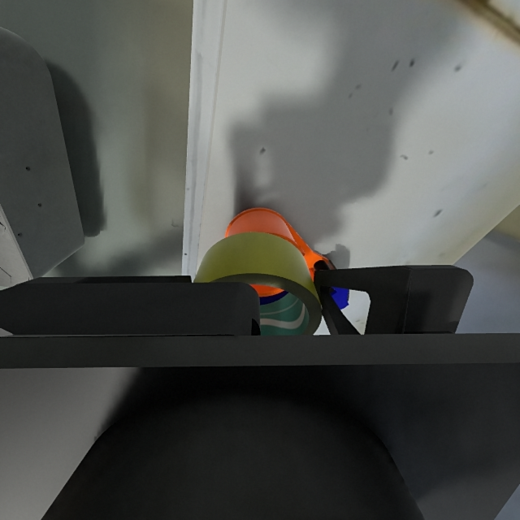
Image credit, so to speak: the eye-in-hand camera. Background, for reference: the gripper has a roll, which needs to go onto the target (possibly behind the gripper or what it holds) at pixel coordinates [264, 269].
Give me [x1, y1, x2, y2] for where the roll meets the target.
[160, 170, 360, 370]
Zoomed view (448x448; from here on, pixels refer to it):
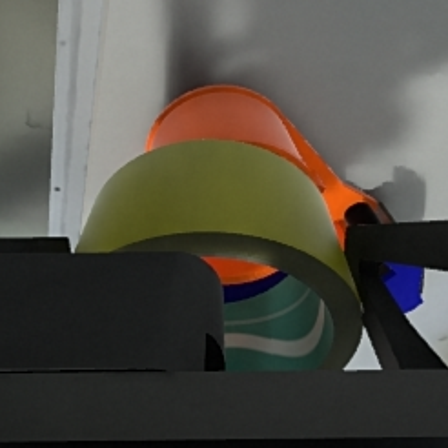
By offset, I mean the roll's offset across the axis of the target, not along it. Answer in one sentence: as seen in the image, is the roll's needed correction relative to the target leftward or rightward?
Its needed correction is rightward.
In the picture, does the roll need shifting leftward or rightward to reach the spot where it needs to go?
It needs shifting rightward.
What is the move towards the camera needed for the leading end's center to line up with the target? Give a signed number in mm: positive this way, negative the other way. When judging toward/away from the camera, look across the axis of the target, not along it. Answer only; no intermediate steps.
2
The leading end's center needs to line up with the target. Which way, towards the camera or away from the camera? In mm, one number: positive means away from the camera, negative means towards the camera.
-2
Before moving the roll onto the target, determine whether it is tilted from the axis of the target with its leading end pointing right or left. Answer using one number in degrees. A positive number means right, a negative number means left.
5
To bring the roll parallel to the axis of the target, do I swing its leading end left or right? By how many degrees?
left, 5°
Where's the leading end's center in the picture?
(210, 243)
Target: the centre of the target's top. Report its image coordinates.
(233, 224)
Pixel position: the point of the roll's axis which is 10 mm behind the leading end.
(210, 261)
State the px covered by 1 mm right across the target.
2.4
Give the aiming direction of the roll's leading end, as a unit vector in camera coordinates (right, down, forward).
[-0.01, -0.61, 0.79]
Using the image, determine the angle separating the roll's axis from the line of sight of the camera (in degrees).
43°
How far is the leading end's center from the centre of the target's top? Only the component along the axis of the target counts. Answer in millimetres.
7 mm
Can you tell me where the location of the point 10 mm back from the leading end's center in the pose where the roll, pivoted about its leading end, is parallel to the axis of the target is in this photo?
(213, 261)
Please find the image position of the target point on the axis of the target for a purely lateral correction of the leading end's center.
(236, 236)
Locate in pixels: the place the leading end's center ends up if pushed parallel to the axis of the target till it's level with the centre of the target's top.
(209, 231)
